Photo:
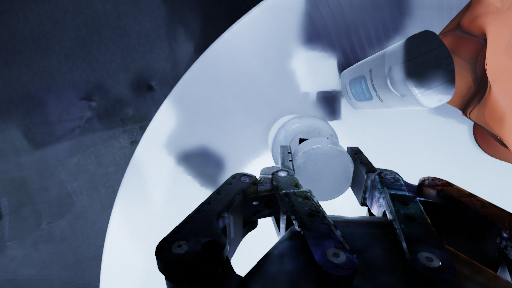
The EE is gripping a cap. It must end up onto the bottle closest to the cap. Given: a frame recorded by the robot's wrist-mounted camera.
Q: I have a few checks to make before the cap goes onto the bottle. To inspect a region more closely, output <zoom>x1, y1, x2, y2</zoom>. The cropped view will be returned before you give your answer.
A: <zoom>280, 130, 380, 230</zoom>
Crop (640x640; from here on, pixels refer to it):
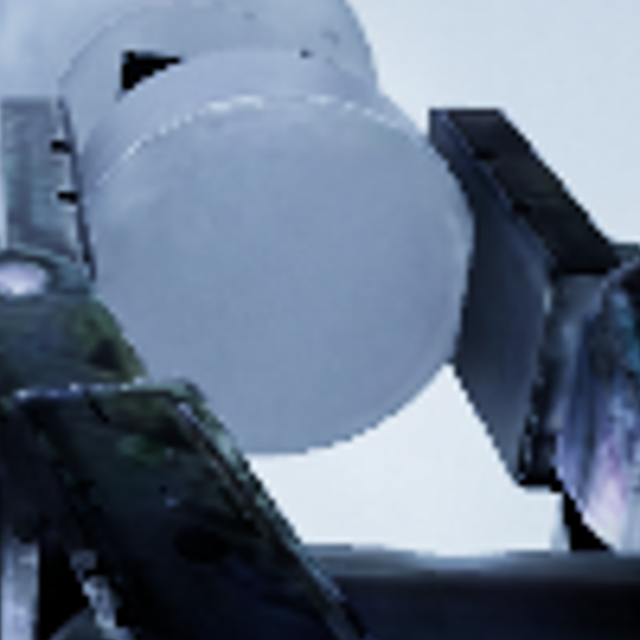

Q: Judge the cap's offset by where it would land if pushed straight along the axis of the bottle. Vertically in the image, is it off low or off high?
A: Low

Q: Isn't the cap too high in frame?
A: No

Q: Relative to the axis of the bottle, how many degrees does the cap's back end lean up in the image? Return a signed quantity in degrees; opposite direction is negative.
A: -15

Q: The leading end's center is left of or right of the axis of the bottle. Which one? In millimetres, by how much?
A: 0.8 mm right

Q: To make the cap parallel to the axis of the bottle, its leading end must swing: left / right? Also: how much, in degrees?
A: 3° left
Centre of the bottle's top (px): (203, 151)
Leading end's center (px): (240, 210)
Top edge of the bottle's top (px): (207, 9)
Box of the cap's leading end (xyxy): [66, 49, 418, 359]
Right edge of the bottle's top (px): (346, 151)
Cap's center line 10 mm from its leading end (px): (256, 255)
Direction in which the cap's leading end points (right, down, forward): [0.06, -0.37, 0.93]
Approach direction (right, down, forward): [0.01, -0.12, 0.99]
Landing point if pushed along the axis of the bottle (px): (210, 186)
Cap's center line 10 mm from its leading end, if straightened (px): (264, 230)
